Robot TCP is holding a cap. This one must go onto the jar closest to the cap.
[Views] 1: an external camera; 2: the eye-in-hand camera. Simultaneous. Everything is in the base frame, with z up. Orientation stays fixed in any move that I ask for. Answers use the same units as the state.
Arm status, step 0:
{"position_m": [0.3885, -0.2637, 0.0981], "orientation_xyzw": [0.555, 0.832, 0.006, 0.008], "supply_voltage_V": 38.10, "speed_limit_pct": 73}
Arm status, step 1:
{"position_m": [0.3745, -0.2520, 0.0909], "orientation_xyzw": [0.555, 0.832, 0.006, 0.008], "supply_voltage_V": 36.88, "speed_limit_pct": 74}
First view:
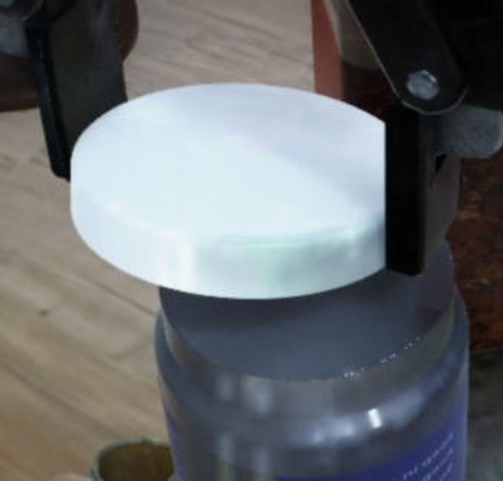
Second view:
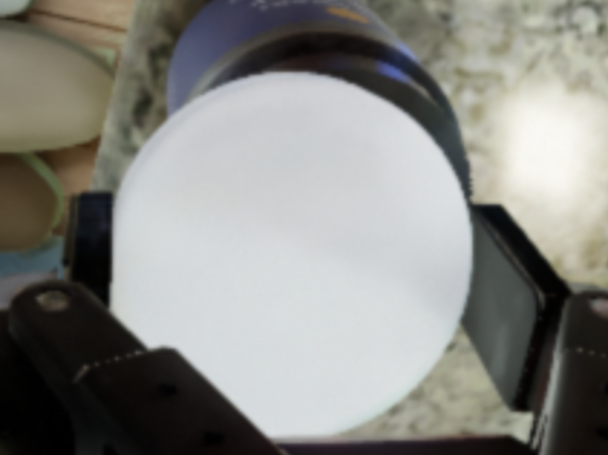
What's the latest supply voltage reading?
36.88 V

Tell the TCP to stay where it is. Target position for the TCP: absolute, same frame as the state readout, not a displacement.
[0.3745, -0.2520, 0.0909]

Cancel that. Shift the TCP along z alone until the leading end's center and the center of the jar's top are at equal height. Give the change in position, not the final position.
[0.0000, 0.0000, -0.0144]
